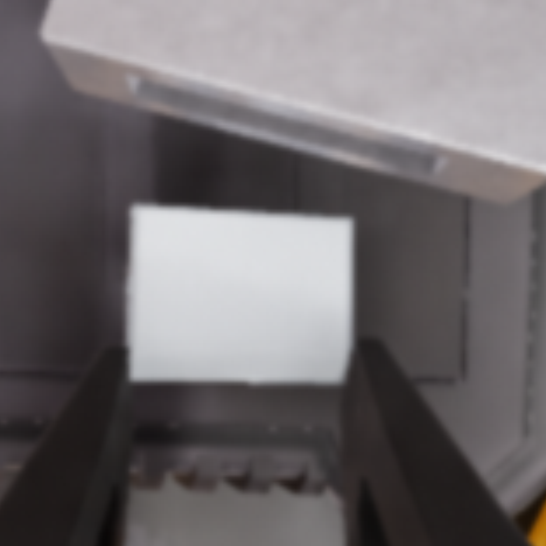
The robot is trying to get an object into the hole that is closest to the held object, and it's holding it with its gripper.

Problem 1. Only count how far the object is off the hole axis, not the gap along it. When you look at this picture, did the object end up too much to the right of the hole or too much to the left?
left
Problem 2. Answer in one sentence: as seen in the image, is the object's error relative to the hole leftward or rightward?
Its error is leftward.
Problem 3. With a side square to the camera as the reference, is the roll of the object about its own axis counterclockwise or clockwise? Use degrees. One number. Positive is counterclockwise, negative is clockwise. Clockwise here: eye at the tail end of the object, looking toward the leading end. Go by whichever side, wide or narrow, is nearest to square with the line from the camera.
-14
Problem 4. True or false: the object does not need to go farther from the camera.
True
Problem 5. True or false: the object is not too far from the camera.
False
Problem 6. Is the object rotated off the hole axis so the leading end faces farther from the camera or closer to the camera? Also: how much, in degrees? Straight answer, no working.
Closer, 1°
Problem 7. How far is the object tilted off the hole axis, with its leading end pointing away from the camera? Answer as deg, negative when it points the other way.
-1
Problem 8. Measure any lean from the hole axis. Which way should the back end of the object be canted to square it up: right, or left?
It should be canted left.
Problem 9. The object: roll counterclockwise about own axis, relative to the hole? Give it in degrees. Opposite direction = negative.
-14
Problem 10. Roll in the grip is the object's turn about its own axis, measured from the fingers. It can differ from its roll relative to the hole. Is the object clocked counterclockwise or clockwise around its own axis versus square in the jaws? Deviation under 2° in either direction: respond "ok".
Clockwise
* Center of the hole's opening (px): (283, 126)
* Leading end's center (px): (244, 213)
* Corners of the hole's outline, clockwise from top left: (125, 74), (449, 160), (432, 175), (134, 96)
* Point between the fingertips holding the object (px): (239, 374)
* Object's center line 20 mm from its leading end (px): (240, 378)
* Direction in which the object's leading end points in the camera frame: [0.03, -0.99, 0.14]
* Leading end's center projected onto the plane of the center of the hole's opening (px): (256, 169)
